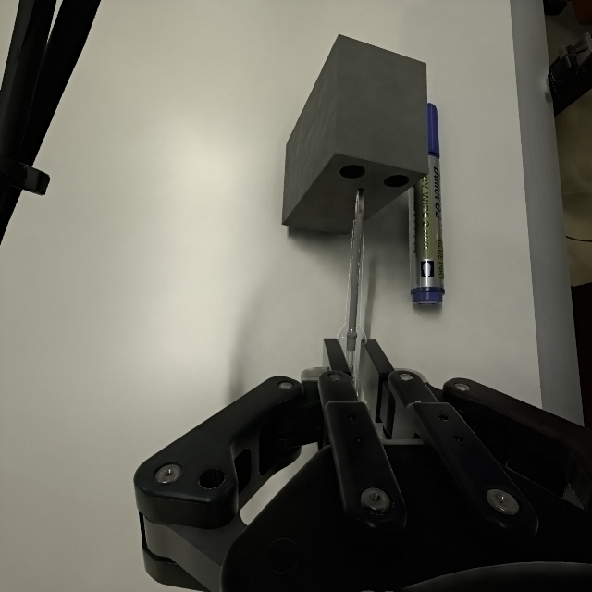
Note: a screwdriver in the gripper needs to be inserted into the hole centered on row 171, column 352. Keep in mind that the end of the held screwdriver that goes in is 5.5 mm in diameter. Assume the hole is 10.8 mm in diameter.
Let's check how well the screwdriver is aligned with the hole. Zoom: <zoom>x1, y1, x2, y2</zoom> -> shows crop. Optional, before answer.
<zoom>280, 140, 410, 270</zoom>
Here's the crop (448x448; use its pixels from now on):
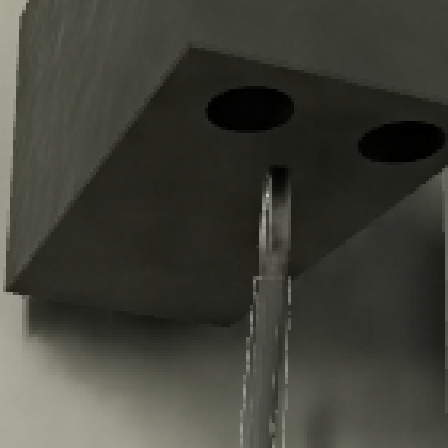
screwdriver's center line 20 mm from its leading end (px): [269, 327]
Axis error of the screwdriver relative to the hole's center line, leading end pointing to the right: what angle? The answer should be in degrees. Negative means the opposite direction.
3
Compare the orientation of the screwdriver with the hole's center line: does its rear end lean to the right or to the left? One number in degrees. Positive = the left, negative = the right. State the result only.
3
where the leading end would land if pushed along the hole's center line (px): [279, 137]
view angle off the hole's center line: 60°
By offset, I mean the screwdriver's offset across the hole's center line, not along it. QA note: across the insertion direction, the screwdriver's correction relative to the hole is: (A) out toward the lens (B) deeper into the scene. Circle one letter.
A
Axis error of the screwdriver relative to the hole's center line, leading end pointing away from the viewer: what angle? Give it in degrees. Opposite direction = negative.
-20
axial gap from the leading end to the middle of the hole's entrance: 4.1 mm
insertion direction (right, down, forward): [0.05, -0.98, 0.18]
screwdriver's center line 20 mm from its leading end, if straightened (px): [277, 317]
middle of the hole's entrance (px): [250, 110]
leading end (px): [279, 166]
